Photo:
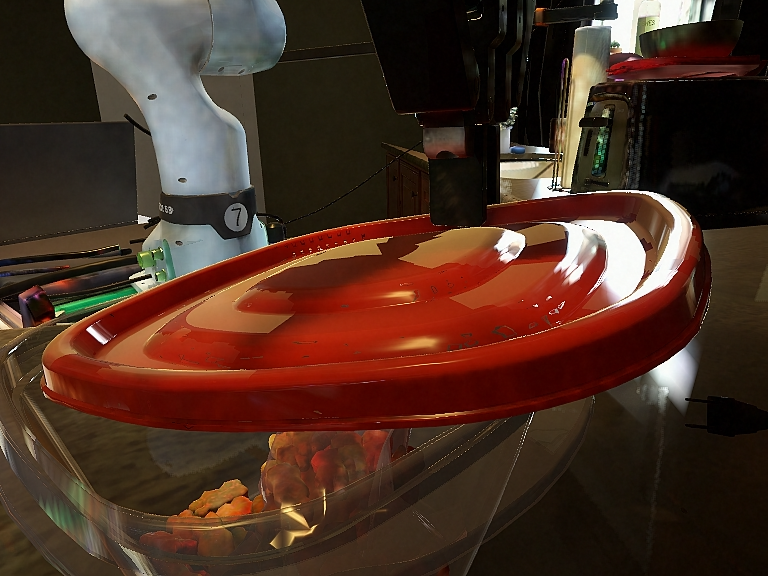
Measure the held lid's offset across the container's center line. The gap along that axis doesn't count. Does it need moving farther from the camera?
Yes.

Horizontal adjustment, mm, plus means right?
-30 mm

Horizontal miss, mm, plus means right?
30 mm

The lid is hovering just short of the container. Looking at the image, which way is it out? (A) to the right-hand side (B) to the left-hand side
A

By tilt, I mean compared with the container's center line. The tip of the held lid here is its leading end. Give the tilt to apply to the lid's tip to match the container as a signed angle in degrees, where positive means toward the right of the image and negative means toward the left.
-9°

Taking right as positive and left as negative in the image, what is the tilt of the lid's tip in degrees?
9°

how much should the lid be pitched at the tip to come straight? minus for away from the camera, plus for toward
-5°

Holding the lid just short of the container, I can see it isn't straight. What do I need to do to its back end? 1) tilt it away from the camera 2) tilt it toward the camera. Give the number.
2
